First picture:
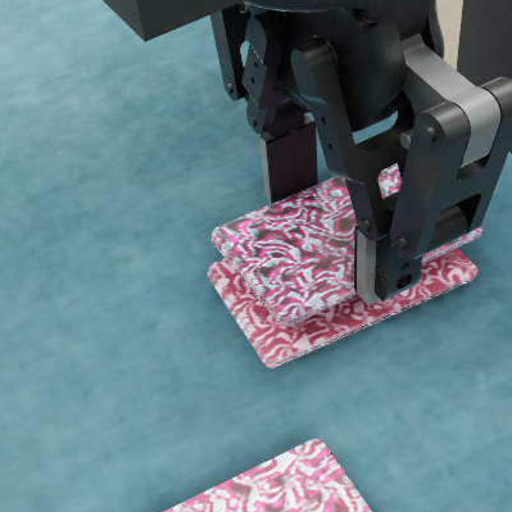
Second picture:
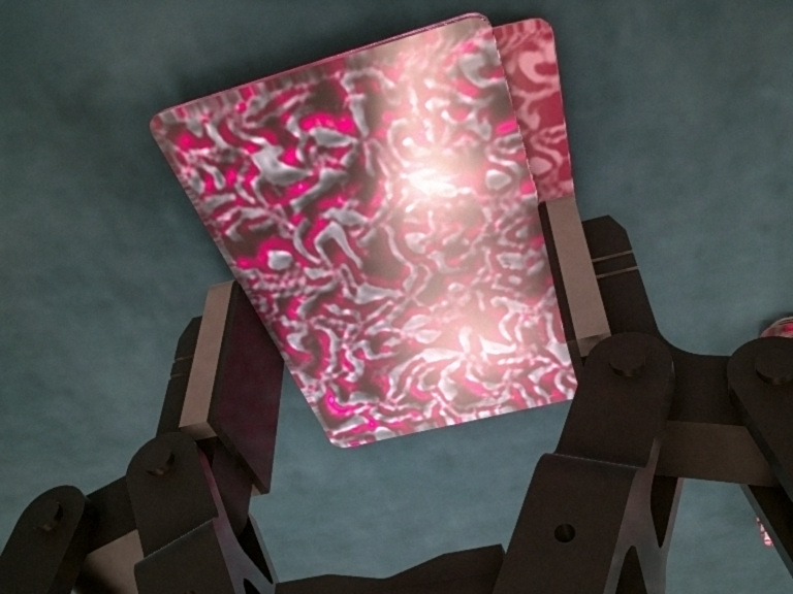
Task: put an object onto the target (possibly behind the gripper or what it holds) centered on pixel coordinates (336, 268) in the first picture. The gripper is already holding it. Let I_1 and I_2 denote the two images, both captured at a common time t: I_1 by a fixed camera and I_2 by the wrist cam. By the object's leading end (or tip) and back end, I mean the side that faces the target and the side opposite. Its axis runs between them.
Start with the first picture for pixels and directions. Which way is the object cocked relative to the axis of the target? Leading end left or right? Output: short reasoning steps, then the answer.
Leading end at (340, 236)
10 mm back along its center line: (341, 218)
If it were straight, that would be at (340, 219)
The difference has a component of 1.2 px right
At about 2.64 px/mm, that's 1.2 / 2.64 = 0.5 mm
Its back end leans asin(0.5 / 10) = 3° that way, so its leading end points left
=> left

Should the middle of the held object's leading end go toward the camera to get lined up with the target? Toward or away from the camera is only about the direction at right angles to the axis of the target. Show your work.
The first picture: leading end at (340, 236), target at (336, 268)
The second picture: leading end at (398, 267), target at (435, 249)
Let g be the gap along the axis, d the offset away from the first picture's camera, and s the offset to the right in the first picture
s ≈ 2.0 mm
In the first picture it looks 12.9 mm out along the axis: 0.66 g + 0.75 d = 12.9
In the second picture it looks 2.8 mm out along the axis: 0.66 g - 0.26 d - 0.7 s = 2.8
Solving: g = 9.8 mm, d = 8.6 mm
=> yes

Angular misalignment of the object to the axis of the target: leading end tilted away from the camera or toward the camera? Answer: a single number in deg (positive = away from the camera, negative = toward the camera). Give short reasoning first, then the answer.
If it were straight, the object would be seen about 44° from end-on
It's seen about 46° from end-on
Its back end leans 46 - 44 = 2° away from the camera, so its leading end points toward the camera
=> -2

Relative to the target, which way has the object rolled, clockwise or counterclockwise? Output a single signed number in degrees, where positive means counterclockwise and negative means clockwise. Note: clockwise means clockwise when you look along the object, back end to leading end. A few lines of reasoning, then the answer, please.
Across its leading end, its midline runs from (243, 280) to (433, 194)
Matched to the target, that would run from (239, 275) to (438, 199)
So it's rolled about 4° counterclockwise
=> 4
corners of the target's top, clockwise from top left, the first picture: (205, 265), (394, 185), (483, 272), (269, 364)
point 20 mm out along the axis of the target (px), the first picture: (335, 234)
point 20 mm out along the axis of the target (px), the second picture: (441, 320)
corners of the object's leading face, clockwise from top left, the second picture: (149, 113), (486, 6), (589, 385), (340, 441)
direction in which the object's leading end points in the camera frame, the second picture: [-0.01, -0.66, 0.75]
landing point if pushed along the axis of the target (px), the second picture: (397, 234)
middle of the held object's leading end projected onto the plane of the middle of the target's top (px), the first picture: (341, 252)

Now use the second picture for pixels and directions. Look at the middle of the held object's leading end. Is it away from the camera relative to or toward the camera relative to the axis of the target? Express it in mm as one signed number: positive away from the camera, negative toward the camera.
-4.6

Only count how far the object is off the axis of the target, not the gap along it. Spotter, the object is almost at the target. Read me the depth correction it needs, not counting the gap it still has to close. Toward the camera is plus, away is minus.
-4.6 mm
